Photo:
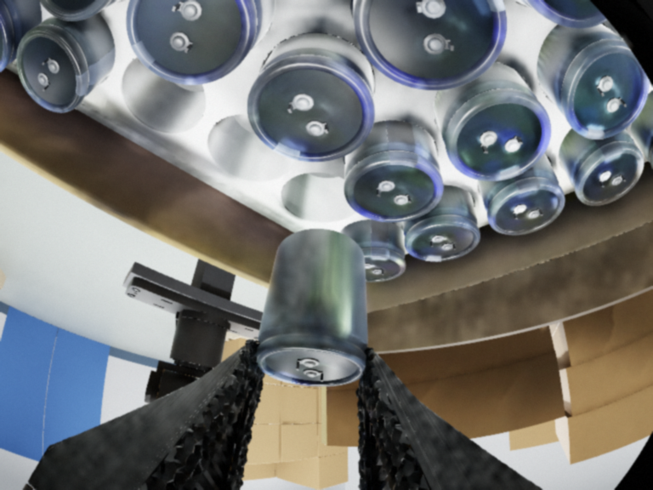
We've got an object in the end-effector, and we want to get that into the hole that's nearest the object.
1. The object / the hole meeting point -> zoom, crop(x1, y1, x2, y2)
crop(150, 130, 470, 450)
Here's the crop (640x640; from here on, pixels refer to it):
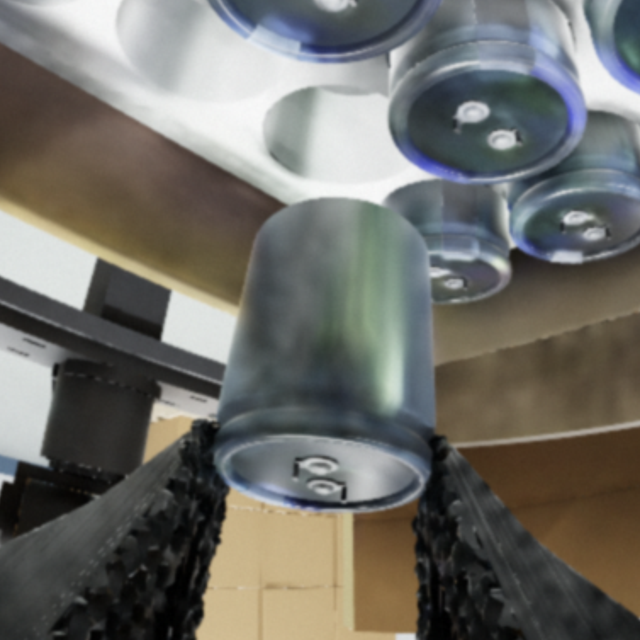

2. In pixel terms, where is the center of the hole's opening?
(339, 140)

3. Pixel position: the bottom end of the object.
(340, 259)

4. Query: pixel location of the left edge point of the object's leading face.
(253, 249)

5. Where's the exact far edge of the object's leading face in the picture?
(334, 312)

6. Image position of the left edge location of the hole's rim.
(261, 132)

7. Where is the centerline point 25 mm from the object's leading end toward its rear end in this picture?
(331, 357)

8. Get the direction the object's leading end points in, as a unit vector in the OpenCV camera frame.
[0.05, -0.71, 0.71]

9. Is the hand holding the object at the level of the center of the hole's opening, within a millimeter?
no

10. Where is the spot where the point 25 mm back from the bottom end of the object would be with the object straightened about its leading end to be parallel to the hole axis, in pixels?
(329, 370)

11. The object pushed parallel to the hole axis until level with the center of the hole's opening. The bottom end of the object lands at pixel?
(353, 137)

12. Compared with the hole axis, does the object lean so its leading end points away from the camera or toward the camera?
away

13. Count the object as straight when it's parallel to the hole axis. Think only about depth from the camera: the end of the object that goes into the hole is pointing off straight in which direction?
Away from the camera

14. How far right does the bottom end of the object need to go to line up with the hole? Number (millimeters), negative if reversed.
-3.2

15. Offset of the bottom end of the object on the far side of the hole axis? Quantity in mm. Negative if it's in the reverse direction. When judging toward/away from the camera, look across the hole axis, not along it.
-2.0

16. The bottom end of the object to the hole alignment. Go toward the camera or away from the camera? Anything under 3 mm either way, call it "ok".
ok

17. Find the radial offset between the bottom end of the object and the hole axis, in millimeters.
3.7
